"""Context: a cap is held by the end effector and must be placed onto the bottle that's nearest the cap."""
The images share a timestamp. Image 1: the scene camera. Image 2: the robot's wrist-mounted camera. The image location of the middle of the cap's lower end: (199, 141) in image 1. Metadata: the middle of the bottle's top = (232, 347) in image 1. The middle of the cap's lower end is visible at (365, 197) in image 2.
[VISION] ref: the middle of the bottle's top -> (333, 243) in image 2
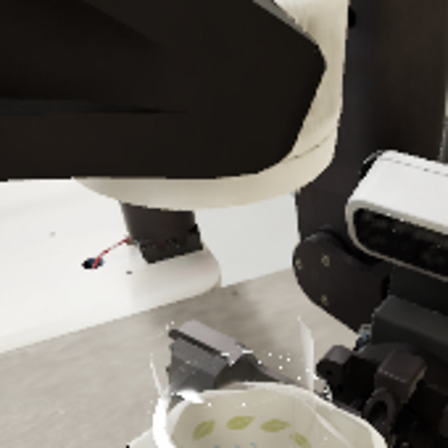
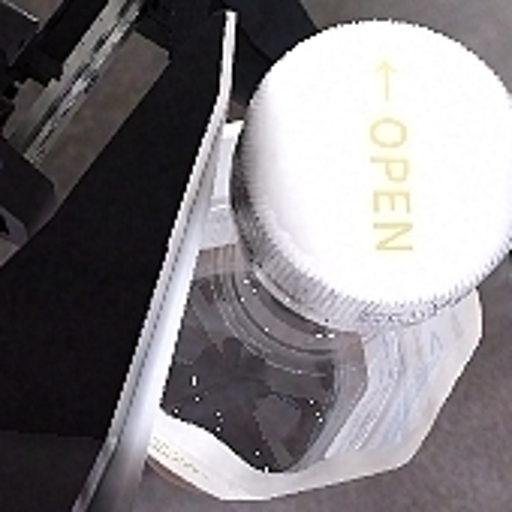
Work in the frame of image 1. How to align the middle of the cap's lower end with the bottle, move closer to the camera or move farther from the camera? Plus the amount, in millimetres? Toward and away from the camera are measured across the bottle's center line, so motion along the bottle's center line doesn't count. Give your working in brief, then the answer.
Image 1: leading end at (199, 141), bottle at (232, 347)
Image 2: leading end at (365, 197), bottle at (333, 243)
Let g be the gap along the axis, d the offset away from image 1's camera, and s the offset to the right in image 1
s ≈ -0.5 mm
In image 1 it looks 22.8 mm out along the axis: 0.76 g + 0.65 d = 22.8
In image 2 it looks 6.1 mm out along the axis: 0.24 g - 0.74 d + 0.63 s = 6.1
Solving: g = 29.3 mm, d = 0.8 mm
Final answer: closer, 0.8 mm

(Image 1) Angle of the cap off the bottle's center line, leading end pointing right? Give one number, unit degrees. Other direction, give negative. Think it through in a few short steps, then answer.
Leading end at (199, 141)
10 mm back along its center line: (189, 33)
If it were straight, that would be at (183, 32)
The difference has a component of 5.1 px right
At about 10.44 px/mm, that's 5.1 / 10.44 = 0.5 mm
Its tail end leans asin(0.5 / 10) = 3° that way, so its leading end points left
Final answer: -3
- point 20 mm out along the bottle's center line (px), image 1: (215, 223)
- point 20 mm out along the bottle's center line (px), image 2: (357, 210)
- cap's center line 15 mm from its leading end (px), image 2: (392, 153)
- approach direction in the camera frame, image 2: [-0.18, 0.34, 0.92]
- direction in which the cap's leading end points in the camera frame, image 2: [-0.20, 0.39, 0.90]
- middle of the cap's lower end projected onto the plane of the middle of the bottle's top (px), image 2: (328, 248)
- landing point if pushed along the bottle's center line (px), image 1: (229, 344)
